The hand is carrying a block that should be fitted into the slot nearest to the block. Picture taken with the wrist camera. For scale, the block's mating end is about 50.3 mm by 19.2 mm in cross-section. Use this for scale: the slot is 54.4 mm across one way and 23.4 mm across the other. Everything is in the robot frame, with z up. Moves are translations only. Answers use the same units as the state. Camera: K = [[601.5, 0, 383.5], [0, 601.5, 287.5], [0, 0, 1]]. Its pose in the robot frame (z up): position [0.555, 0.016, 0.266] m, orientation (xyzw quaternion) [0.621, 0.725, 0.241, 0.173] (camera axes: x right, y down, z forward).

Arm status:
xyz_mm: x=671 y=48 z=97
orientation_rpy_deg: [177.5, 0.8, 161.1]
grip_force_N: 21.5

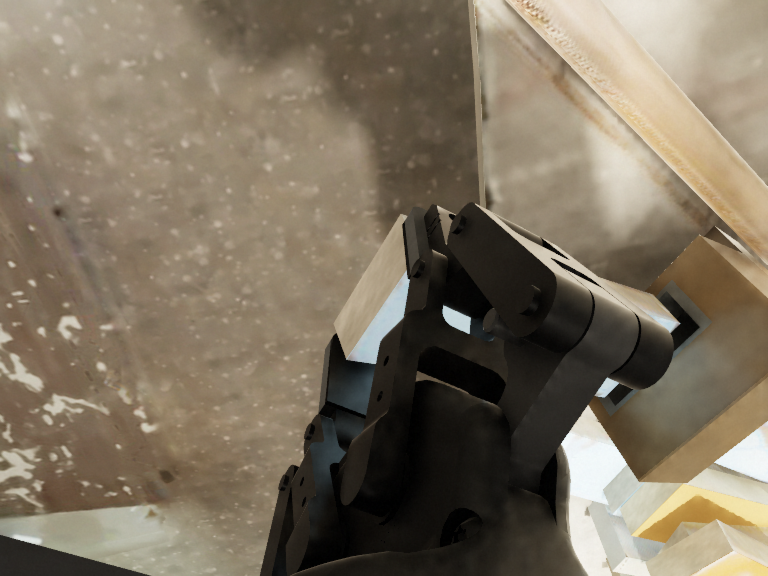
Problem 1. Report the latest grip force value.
21.5 N

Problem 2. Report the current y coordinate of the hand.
48 mm
